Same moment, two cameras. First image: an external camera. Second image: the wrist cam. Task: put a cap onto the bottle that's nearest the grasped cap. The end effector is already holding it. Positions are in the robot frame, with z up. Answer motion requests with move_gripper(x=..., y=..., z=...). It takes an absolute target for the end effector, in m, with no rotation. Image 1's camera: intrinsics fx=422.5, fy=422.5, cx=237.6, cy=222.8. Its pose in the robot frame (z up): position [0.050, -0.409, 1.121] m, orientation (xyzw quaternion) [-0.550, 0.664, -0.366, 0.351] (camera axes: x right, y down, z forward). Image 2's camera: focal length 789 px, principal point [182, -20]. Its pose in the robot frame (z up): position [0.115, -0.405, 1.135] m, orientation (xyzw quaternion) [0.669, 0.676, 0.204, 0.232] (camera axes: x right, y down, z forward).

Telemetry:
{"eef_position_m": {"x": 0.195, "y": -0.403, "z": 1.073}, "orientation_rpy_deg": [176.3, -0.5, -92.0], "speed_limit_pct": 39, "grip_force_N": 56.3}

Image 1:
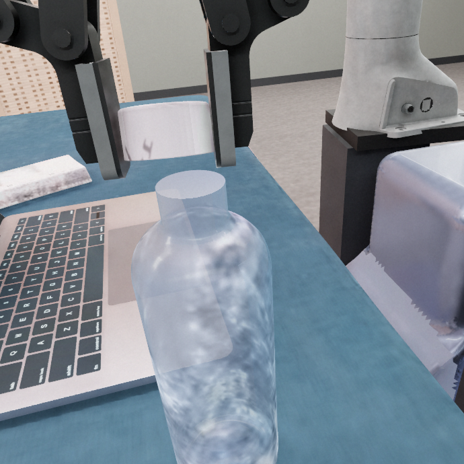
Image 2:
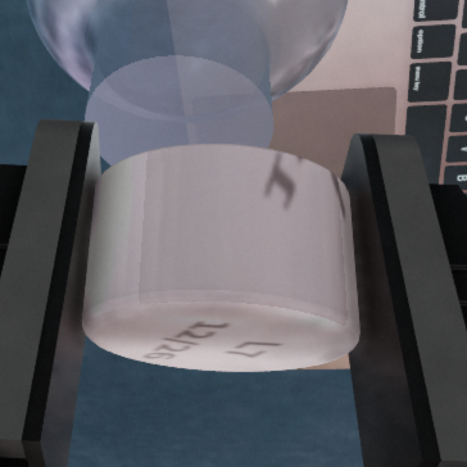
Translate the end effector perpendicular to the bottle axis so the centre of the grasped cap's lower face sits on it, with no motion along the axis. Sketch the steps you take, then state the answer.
Now at {"x": 0.195, "y": -0.403, "z": 1.073}
Move by {"x": -0.001, "y": -0.006, "z": 0.000}
x: 0.195 - 0.001 = 0.194
y: -0.403 - 0.006 = -0.409
z: 1.073 + 0.000 = 1.073
Answer: move_gripper(x=0.194, y=-0.409, z=1.073)
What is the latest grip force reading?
56.3 N
